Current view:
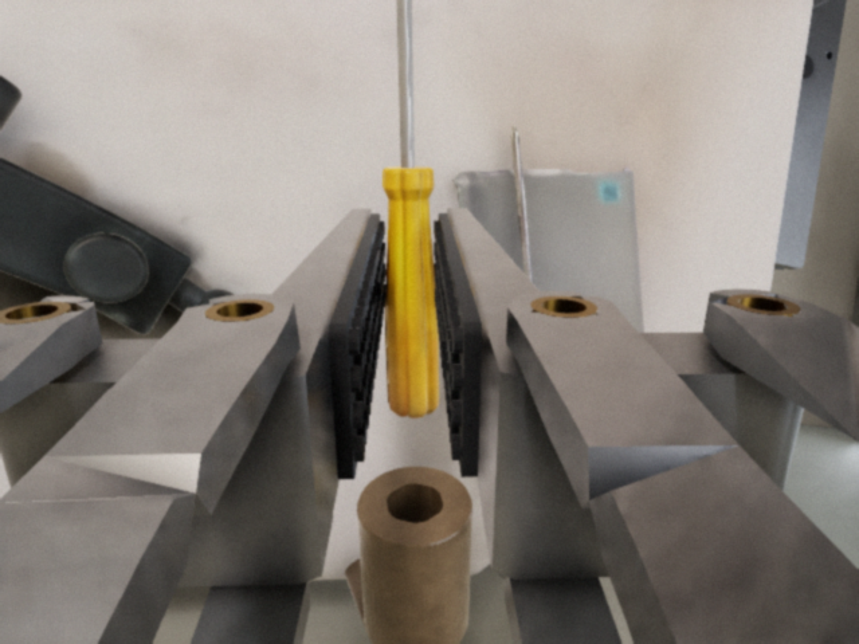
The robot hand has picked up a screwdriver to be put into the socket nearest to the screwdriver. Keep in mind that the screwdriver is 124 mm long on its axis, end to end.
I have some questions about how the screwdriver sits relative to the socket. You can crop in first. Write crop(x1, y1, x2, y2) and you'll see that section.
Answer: crop(160, 160, 580, 580)
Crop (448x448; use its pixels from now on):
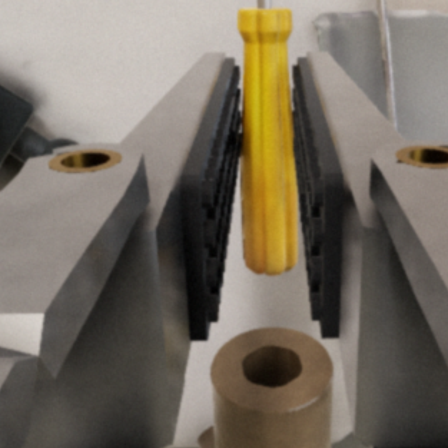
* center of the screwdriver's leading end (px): [270, 267]
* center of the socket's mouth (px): [272, 365]
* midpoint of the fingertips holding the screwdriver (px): [266, 105]
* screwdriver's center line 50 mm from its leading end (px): [265, 48]
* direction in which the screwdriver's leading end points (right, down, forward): [0.01, 0.95, 0.32]
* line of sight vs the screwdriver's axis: 63 degrees
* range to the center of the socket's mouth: 16.5 cm
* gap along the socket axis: 28.8 mm
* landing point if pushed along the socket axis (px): [272, 364]
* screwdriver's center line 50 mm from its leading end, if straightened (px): [267, 53]
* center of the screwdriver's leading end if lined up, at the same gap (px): [270, 267]

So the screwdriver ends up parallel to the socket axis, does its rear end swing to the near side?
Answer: yes

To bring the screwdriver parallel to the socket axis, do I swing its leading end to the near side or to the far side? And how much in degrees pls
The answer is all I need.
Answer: far side, 6 degrees
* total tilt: 6 degrees
